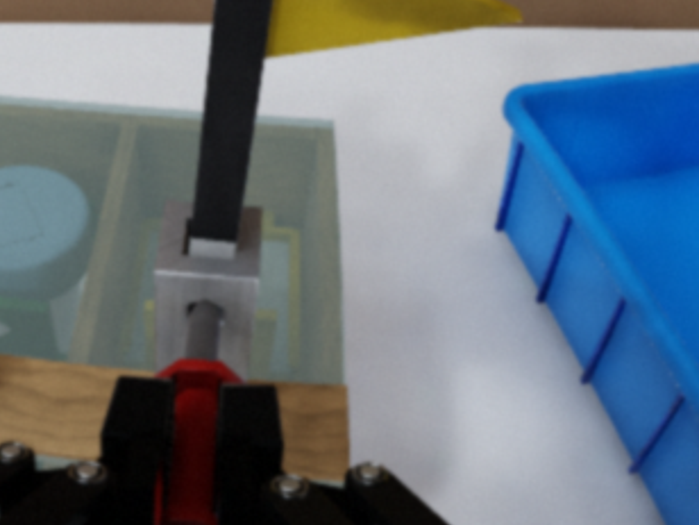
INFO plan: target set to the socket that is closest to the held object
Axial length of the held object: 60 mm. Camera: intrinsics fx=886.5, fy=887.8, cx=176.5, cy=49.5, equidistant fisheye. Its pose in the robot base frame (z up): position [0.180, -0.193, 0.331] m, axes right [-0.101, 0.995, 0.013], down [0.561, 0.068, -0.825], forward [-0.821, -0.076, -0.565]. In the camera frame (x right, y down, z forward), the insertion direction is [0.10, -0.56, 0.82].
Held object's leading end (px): (205, 305)
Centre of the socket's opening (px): (204, 314)
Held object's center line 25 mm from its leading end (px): (198, 388)
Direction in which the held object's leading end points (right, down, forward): [0.07, -0.31, 0.95]
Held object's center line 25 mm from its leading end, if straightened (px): (193, 414)
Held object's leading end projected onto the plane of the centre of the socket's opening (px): (206, 294)
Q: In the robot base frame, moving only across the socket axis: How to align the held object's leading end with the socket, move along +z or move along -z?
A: -z
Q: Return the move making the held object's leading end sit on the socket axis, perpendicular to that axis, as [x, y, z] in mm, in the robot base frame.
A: [0.0, -0.2, -6.6]
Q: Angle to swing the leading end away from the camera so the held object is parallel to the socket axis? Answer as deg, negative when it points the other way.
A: -16
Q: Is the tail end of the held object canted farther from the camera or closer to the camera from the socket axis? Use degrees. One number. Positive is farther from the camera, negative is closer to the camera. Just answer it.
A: -16
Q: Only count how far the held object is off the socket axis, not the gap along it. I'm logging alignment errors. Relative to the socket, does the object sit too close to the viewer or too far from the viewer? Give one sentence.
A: It sits too close to the viewer.
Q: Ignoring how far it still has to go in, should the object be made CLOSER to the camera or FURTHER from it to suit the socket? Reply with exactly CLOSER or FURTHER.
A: FURTHER
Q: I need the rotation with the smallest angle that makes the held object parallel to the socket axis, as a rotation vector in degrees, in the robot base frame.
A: [0, 16, -1]
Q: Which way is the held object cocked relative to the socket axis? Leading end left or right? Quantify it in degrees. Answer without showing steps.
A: 1 deg left
